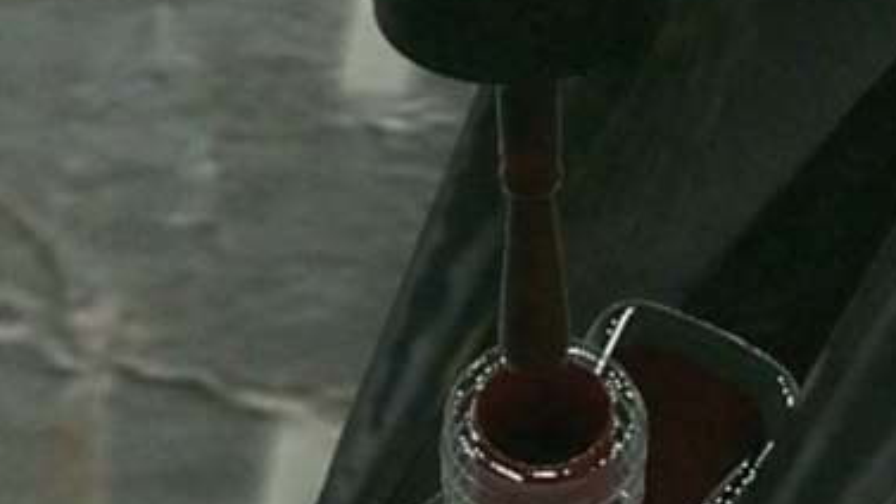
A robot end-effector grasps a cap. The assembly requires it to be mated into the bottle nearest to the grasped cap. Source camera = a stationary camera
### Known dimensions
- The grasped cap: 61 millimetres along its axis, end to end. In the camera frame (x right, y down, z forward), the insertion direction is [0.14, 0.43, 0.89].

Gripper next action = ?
Swing the cap's rear end 2.9 degrees right and 12.4 degrees toward the camera, pivoting on its bottom. Shift the cap 2 mm toward the camera. Then guide it straight in.
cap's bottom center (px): (535, 362)
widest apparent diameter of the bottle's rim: 130 px
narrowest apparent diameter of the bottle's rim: 108 px
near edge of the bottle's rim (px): (540, 465)
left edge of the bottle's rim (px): (478, 409)
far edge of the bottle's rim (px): (545, 356)
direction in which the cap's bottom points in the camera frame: [0.16, 0.61, 0.77]
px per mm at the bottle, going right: 17.7
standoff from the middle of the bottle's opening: 2 mm
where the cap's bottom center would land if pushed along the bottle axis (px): (535, 383)
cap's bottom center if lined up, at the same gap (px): (544, 389)
